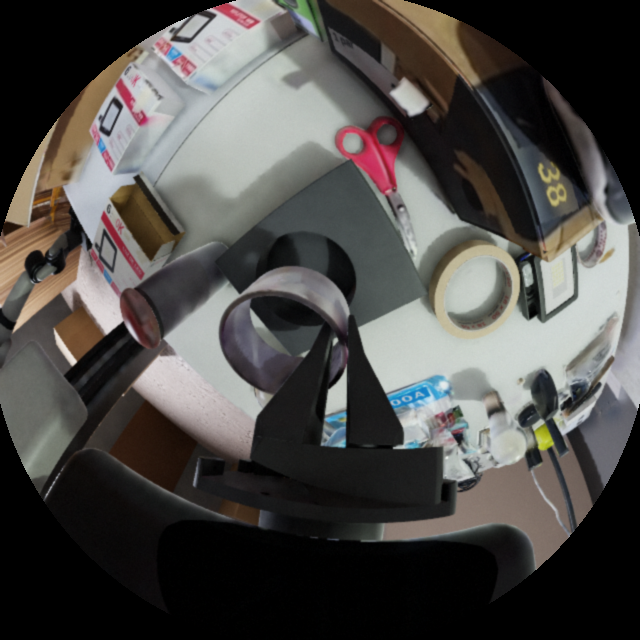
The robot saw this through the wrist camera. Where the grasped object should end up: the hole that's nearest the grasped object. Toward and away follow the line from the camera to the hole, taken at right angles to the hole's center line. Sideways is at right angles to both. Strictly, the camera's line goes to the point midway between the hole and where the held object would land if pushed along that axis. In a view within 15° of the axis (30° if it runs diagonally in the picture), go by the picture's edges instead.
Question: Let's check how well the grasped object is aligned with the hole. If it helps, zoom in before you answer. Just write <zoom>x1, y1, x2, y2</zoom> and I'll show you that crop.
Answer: <zoom>180, 180, 400, 400</zoom>
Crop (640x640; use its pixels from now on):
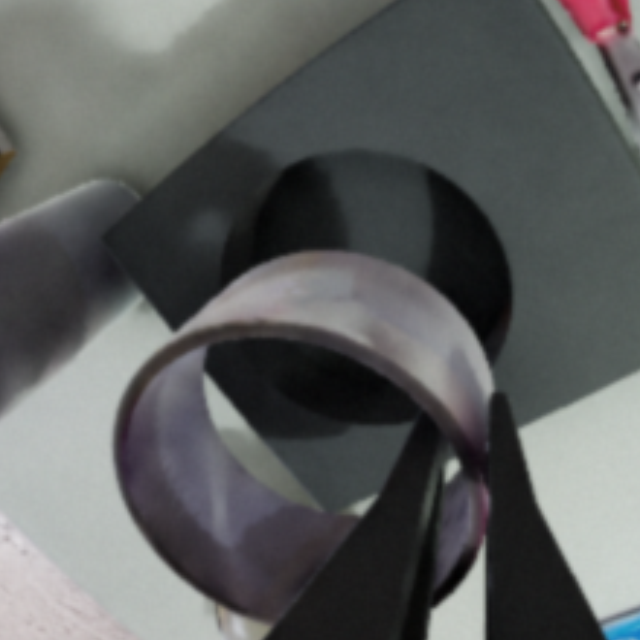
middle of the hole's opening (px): (360, 298)
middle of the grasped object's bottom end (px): (336, 401)
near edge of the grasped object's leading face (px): (405, 268)
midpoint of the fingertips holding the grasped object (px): (469, 406)
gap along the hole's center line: 22.3 mm
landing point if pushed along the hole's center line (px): (354, 361)
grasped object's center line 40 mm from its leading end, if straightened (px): (292, 500)
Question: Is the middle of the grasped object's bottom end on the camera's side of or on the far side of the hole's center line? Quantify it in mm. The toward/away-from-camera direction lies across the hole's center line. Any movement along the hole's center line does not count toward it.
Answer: far side, 18.3 mm
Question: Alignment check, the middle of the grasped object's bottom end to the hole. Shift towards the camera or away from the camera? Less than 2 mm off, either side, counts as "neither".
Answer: towards
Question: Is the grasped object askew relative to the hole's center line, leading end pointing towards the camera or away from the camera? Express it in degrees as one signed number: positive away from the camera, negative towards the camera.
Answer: 2
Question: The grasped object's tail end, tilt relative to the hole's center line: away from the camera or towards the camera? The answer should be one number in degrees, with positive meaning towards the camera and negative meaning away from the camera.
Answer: 2
